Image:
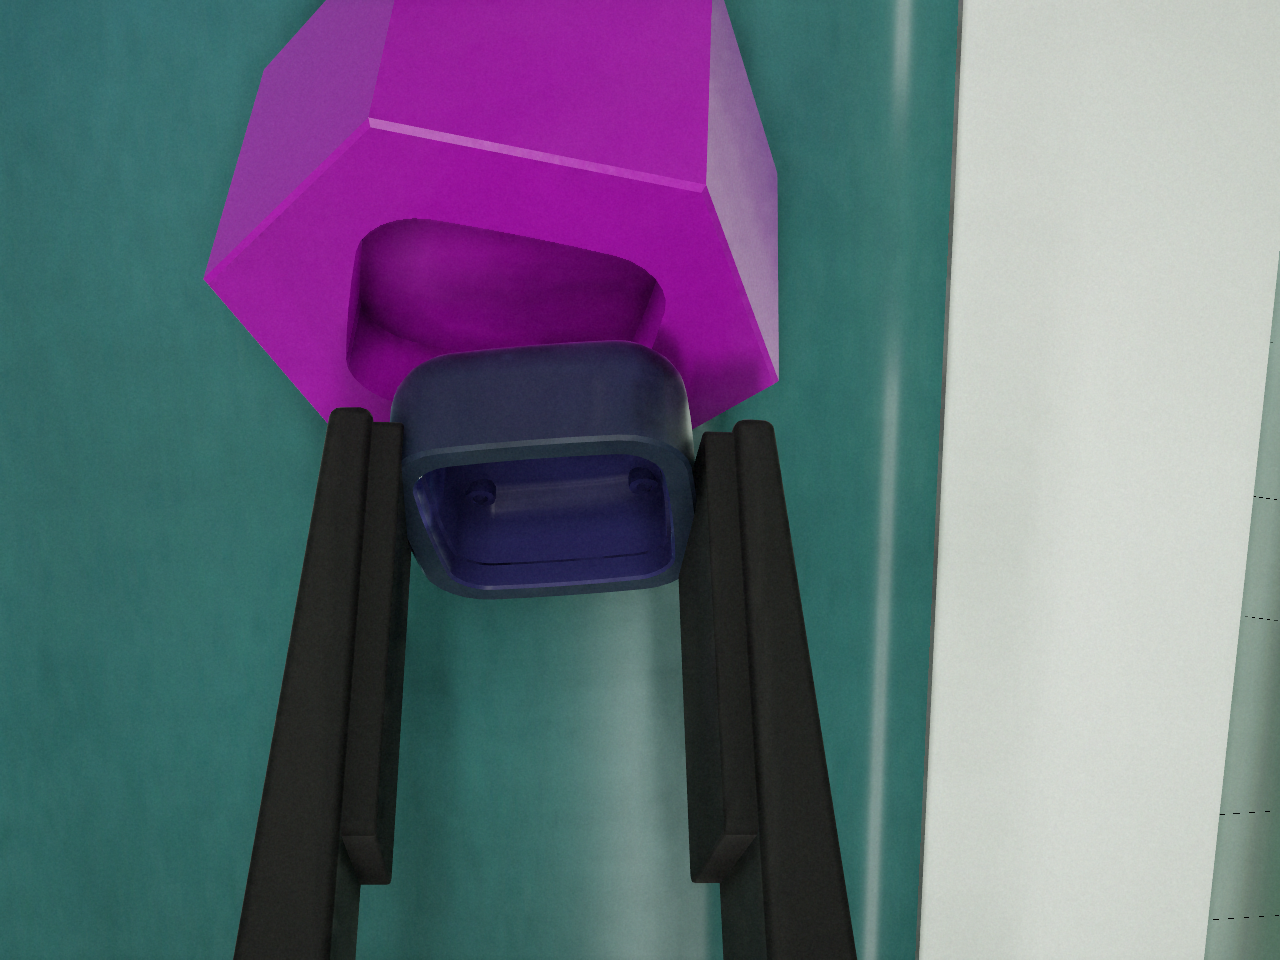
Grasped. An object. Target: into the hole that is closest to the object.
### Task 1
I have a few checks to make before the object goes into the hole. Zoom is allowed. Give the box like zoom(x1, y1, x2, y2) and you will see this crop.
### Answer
zoom(200, 0, 890, 690)
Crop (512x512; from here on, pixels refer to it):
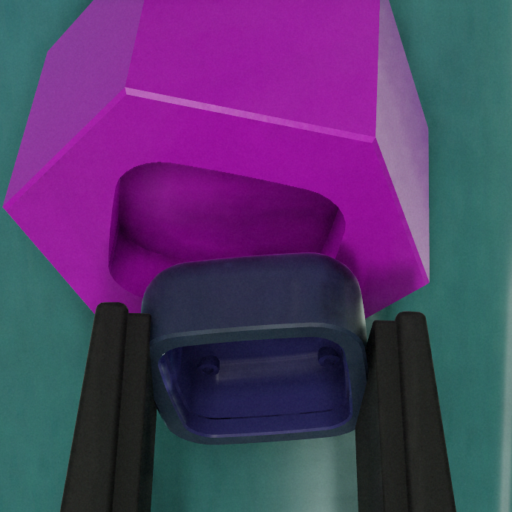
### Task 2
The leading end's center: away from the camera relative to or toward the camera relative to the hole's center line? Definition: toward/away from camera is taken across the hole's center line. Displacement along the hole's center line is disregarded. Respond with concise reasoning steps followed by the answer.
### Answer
Leading end at [260, 304], hole at [222, 249]
Gap along the axis ≈ 2.9 mm
Pushed straight in, it lands at [261, 288]
Its miss has a component of 34.1 px away from the camera
Scale that way ≈ 4.06 px/mm
Offset = 34.1 / 4.06 = 8.4 mm
Final answer: away
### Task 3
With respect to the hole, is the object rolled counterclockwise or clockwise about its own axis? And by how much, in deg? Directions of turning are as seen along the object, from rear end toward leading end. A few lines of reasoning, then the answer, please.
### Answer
Across its leading end, its midline runs from [172, 311] to [348, 296]
Matched to the hole, that would run from [170, 294] to [346, 313]
So it's rolled about 18° counterclockwise
Final answer: counterclockwise, 18 degrees
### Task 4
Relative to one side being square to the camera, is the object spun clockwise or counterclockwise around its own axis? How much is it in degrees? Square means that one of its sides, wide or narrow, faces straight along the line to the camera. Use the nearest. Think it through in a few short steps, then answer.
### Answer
Across its leading end, its midline runs from [172, 311] to [348, 296]
Square to the camera, that would run from [170, 303] to [348, 304]
So it's rolled about 9° counterclockwise
Final answer: counterclockwise, 9 degrees
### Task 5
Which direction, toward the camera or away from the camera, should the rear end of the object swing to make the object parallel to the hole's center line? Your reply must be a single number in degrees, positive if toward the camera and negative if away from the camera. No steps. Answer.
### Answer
-1
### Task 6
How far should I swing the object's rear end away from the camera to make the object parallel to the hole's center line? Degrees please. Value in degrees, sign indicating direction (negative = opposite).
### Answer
1
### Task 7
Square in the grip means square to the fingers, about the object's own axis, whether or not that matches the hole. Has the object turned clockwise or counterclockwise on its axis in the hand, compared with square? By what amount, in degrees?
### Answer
counterclockwise, 11 degrees
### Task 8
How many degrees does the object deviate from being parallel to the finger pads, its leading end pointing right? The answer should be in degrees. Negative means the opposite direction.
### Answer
0
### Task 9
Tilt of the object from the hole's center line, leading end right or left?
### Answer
left
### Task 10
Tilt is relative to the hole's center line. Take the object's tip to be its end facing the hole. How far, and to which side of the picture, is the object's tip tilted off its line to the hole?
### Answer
5° to the left
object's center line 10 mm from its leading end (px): [259, 359]
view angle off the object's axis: 54 degrees
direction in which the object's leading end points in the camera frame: [-0.03, -0.84, 0.54]
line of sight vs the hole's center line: 52 degrees
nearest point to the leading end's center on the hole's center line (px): [220, 265]
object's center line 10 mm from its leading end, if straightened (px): [254, 360]
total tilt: 5 degrees
